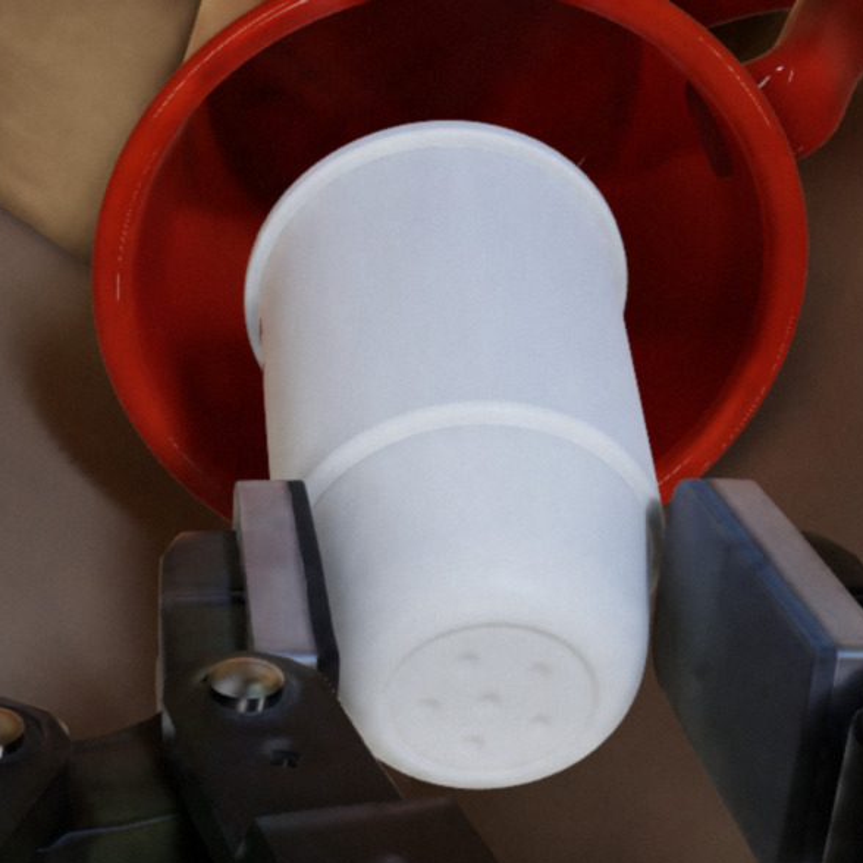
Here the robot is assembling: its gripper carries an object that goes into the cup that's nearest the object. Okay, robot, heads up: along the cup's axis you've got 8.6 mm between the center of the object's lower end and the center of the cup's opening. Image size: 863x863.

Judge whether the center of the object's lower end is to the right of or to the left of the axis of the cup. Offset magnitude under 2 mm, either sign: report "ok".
ok

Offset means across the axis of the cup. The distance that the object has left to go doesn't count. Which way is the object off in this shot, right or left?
It's off to the left.

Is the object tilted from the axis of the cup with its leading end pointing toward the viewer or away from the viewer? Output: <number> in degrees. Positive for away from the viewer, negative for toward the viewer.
-2

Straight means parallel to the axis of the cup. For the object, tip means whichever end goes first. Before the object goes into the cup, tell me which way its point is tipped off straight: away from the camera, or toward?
Toward

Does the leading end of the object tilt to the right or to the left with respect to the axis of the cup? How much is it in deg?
1° left

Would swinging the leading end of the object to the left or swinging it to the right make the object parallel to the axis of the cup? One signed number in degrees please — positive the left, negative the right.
-1

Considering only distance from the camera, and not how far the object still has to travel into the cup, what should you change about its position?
Move it farther from the camera

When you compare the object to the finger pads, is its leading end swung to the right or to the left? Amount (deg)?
4° right
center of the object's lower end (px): (432, 288)
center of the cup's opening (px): (441, 305)
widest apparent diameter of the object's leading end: 380 px
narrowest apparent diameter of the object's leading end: 321 px
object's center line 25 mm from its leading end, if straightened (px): (441, 398)
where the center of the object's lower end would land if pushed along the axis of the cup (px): (429, 254)
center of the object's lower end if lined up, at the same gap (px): (444, 340)
